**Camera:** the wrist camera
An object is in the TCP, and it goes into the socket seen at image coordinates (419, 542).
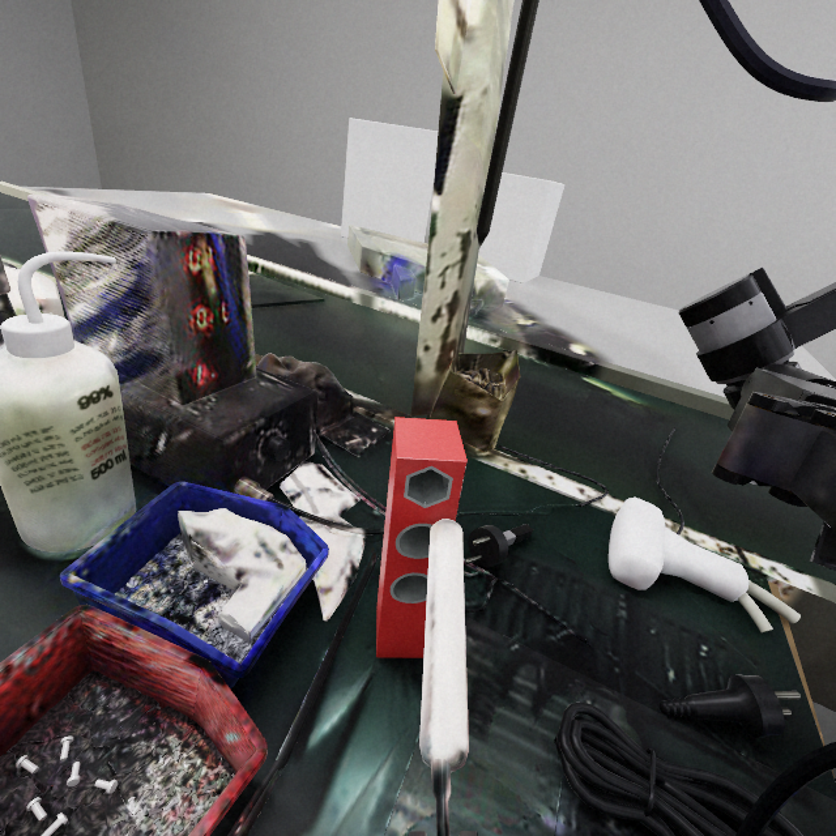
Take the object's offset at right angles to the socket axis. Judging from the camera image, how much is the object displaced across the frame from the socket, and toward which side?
14.8 mm toward the right
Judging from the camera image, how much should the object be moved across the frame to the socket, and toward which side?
14.8 mm toward the left
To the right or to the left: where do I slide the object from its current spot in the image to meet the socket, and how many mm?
To the left, 14.8 mm
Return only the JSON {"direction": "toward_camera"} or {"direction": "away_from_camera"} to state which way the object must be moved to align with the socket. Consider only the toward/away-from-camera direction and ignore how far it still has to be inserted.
{"direction": "away_from_camera"}
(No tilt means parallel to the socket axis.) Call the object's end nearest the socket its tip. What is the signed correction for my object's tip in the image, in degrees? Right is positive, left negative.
-7°
